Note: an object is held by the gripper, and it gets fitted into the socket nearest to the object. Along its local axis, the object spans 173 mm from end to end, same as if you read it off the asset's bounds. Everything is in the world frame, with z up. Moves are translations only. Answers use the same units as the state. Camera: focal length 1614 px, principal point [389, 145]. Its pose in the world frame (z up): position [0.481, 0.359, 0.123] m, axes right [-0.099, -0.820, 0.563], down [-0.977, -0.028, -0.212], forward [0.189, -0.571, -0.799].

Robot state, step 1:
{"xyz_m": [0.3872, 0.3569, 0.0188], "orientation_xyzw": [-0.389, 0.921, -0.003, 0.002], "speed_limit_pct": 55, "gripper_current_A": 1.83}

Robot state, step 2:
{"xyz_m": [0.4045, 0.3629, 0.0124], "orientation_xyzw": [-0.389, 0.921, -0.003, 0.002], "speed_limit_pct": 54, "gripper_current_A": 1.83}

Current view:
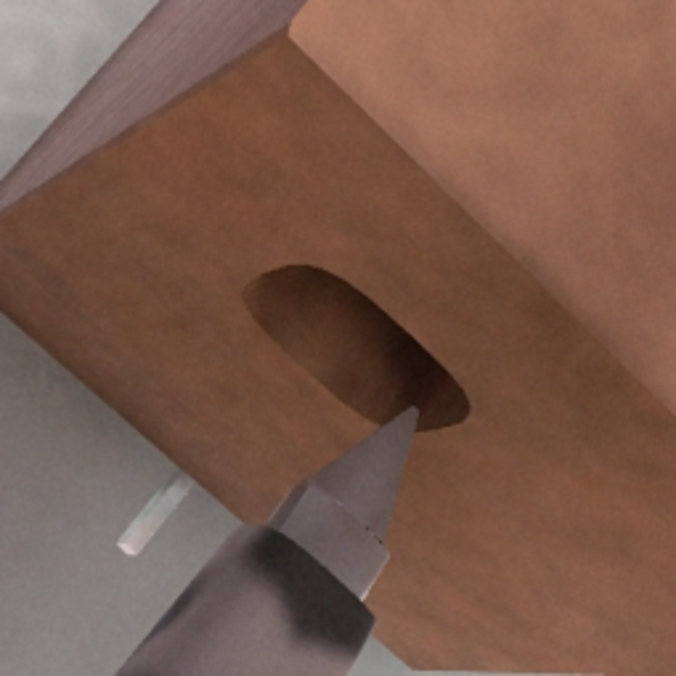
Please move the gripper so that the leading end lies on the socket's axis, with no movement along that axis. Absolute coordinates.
[0.4086, 0.3672, 0.0098]
